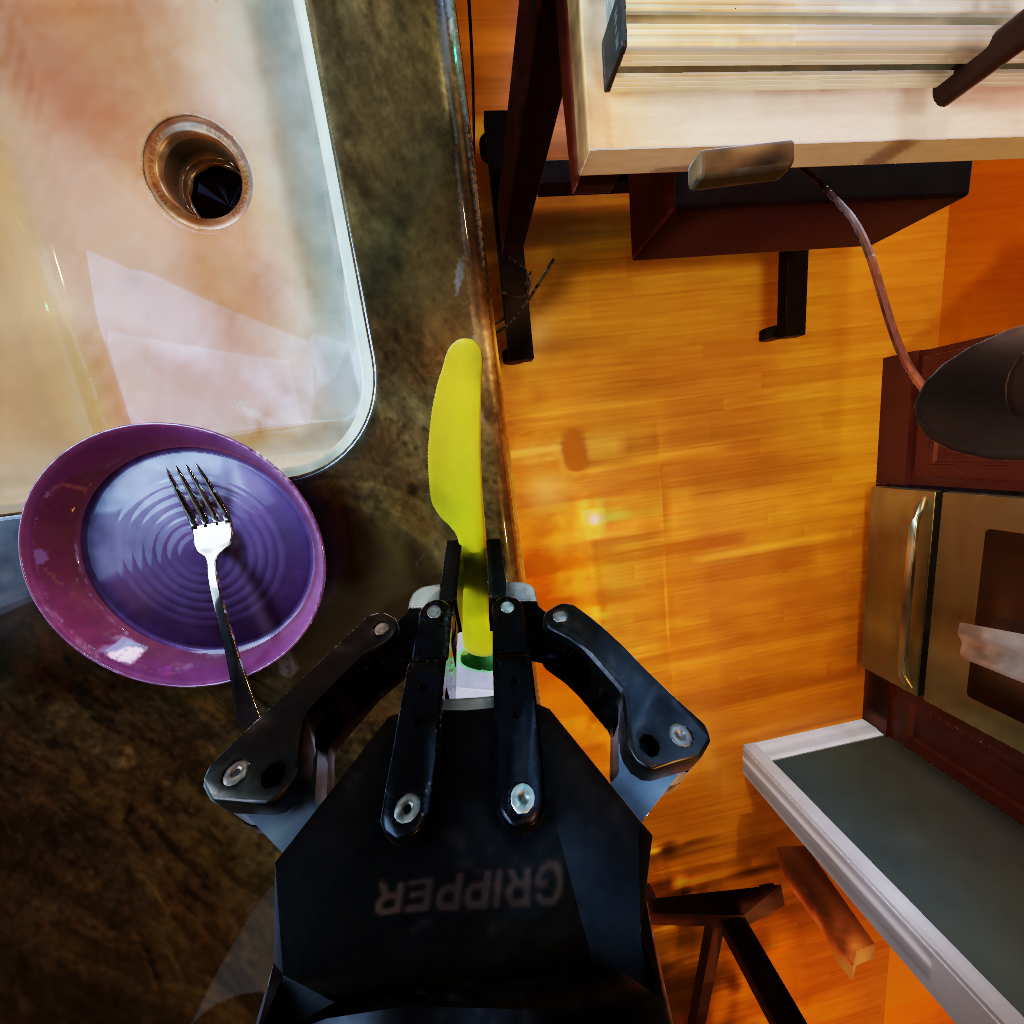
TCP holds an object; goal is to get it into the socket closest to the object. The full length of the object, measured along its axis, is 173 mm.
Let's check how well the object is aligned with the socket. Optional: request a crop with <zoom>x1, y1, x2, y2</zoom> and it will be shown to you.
<zoom>370, 540, 560, 730</zoom>
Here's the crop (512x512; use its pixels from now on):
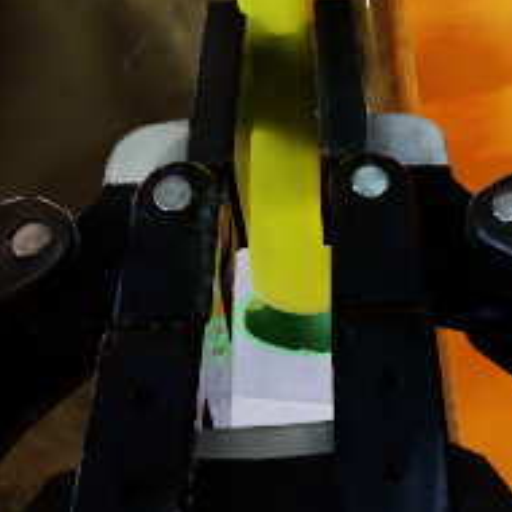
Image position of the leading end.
(305, 307)
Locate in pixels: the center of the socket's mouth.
(305, 321)
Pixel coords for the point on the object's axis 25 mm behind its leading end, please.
(299, 236)
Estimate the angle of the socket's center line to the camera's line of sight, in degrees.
32
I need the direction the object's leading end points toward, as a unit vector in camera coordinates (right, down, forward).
[0.00, 0.83, 0.56]
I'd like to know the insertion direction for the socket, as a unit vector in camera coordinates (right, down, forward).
[-0.13, 0.81, 0.57]
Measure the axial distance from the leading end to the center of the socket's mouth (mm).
10.6
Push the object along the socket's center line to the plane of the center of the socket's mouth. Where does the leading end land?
(301, 334)
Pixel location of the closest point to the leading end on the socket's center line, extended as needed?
(309, 294)
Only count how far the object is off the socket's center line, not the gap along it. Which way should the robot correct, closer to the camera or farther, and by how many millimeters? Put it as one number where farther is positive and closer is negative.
+3.4 mm
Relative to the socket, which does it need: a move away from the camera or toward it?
away
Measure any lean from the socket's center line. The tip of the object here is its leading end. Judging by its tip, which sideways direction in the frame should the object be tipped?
Left
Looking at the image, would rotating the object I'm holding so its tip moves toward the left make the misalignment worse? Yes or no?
No
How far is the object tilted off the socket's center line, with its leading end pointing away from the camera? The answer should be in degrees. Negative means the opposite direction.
-1
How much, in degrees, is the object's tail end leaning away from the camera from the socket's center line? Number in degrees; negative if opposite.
1
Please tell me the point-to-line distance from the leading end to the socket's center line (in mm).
3.4
